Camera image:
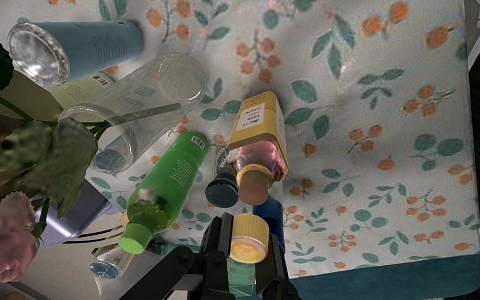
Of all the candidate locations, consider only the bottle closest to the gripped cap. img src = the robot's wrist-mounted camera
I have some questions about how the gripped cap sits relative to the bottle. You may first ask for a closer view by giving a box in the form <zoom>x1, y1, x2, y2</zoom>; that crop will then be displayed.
<zoom>200, 160, 310, 270</zoom>
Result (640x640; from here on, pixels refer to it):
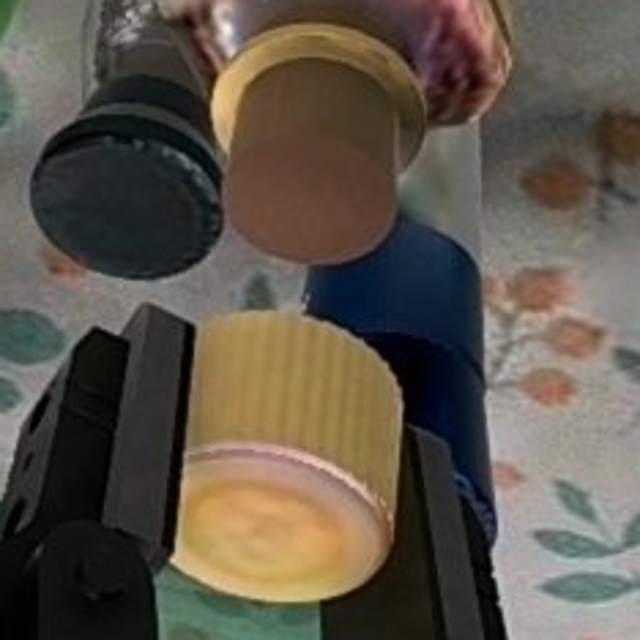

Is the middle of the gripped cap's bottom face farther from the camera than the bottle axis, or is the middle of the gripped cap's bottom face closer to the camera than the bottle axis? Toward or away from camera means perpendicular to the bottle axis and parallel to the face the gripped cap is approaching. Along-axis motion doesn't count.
farther

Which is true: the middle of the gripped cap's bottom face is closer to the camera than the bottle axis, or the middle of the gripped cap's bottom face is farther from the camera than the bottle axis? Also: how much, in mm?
farther, 3.3 mm

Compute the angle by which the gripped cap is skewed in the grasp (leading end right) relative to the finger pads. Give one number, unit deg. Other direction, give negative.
2

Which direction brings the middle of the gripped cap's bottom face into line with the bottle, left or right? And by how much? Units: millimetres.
right, 0.4 mm

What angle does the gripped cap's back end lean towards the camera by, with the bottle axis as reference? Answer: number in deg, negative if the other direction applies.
0

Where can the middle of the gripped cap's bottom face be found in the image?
(281, 392)

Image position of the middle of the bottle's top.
(308, 201)

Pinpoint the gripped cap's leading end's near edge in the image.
(291, 310)

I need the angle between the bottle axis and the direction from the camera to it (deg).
44°

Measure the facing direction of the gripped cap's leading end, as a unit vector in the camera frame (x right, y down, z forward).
[0.16, -0.53, 0.83]
